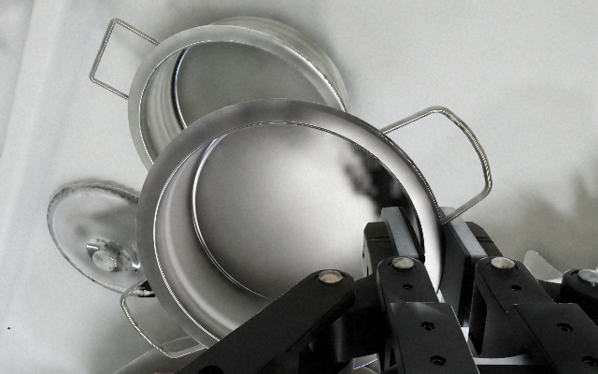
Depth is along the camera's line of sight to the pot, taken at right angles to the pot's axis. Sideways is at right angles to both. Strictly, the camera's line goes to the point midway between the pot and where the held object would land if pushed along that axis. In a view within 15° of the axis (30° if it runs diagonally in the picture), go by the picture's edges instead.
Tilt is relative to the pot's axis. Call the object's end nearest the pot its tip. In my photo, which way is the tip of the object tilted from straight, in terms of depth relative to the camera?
Away from the camera
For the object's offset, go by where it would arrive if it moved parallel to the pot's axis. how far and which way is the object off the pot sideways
34 mm right
